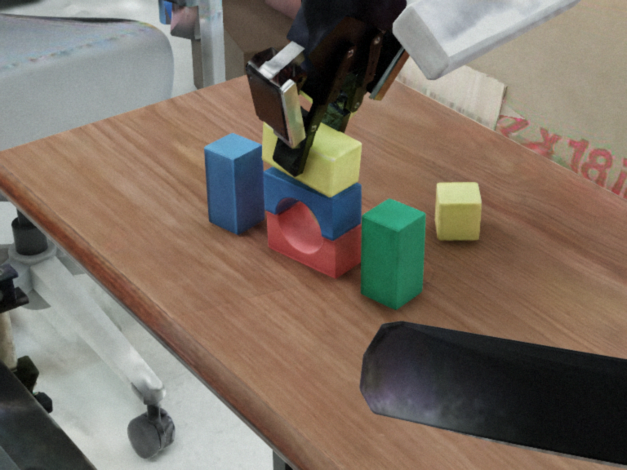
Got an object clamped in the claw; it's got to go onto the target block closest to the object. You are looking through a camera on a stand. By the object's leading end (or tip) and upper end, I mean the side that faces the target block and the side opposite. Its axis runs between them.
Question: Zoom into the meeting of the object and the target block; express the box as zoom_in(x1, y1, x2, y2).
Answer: zoom_in(250, 110, 410, 270)
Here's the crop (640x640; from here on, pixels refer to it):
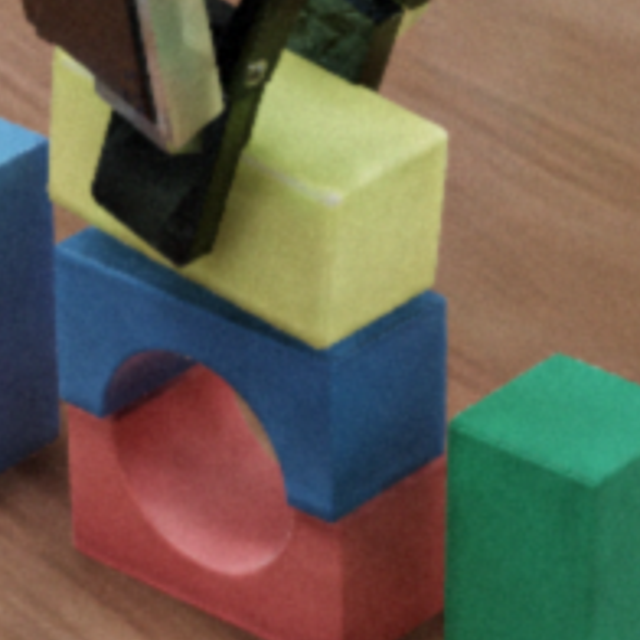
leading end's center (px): [239, 243]
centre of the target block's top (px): [248, 269]
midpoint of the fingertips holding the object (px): [220, 192]
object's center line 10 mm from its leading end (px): [243, 191]
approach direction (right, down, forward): [0.01, 0.85, 0.53]
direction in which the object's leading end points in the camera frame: [-0.06, 0.81, 0.59]
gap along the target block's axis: 4.1 mm
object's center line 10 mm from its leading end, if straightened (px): [238, 189]
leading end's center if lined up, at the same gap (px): [247, 246]
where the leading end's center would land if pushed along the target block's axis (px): [239, 266]

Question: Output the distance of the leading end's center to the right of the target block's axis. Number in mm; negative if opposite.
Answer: -1.4

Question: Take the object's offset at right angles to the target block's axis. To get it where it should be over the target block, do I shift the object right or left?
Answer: right

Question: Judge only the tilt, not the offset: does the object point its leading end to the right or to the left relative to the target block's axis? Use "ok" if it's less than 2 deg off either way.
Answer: left

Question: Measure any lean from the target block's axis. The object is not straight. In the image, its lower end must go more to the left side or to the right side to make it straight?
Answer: right

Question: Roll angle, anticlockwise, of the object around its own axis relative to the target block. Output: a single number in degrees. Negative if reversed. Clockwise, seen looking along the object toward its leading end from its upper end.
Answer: 0

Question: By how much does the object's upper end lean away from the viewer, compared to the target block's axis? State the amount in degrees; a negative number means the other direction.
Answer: -4
